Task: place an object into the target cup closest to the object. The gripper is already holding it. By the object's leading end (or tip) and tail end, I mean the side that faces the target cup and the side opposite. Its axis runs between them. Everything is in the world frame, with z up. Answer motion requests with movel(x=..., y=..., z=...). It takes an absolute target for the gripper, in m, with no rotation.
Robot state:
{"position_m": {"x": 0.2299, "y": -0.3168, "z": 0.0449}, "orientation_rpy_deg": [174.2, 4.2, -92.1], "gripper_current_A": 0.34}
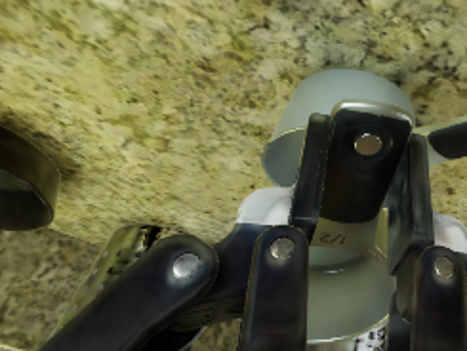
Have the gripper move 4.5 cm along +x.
movel(x=0.2749, y=-0.3168, z=0.0449)
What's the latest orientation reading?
[174.2, 4.2, -92.1]
